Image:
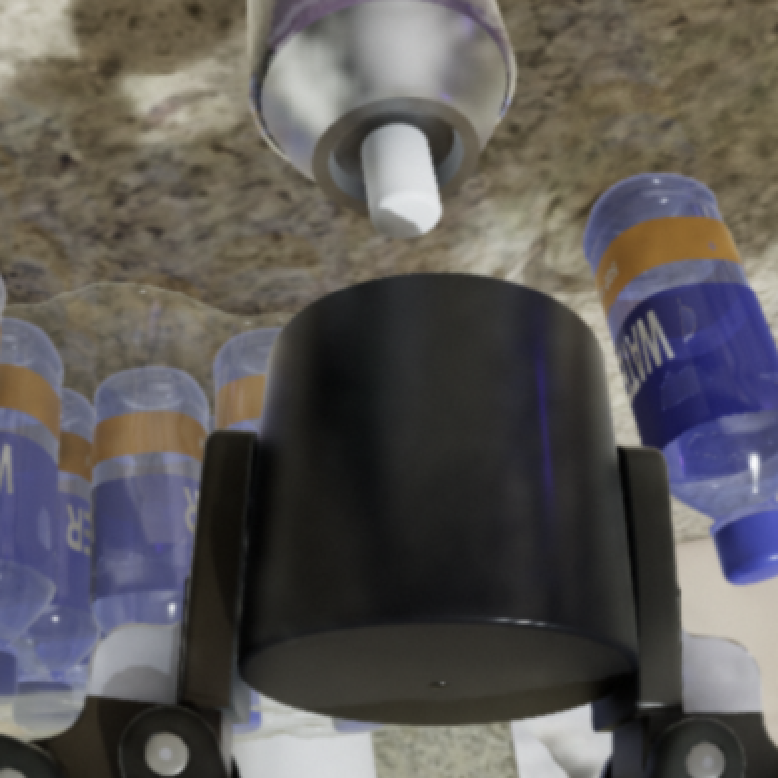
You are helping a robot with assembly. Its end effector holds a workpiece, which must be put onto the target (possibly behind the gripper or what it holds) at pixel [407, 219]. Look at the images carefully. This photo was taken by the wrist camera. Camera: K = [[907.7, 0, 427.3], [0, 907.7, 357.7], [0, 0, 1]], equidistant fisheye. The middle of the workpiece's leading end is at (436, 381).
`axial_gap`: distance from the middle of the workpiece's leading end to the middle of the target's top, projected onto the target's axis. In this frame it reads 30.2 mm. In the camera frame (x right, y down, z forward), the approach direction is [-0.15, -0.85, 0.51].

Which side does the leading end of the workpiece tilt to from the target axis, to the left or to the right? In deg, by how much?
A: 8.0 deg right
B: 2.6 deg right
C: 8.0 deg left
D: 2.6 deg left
A

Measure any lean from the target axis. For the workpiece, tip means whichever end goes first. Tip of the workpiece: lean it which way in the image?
Left

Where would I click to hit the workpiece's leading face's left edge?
(271, 391)

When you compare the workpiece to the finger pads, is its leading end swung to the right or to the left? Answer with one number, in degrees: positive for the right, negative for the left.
-0.4

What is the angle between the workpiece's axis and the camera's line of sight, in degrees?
55.9

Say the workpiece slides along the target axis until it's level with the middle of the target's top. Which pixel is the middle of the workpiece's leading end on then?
(408, 228)

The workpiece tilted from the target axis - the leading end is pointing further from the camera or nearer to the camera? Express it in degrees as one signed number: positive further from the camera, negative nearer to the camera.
5.2

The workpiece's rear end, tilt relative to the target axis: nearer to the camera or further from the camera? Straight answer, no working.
Nearer

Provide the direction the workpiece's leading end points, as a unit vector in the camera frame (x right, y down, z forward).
[0.00, -0.81, 0.58]

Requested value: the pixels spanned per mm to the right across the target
6.0

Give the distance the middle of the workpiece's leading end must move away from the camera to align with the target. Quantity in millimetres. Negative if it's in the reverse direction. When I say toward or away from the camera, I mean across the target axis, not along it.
-3

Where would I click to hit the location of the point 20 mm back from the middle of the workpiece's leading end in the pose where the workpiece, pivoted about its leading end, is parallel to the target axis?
(457, 503)
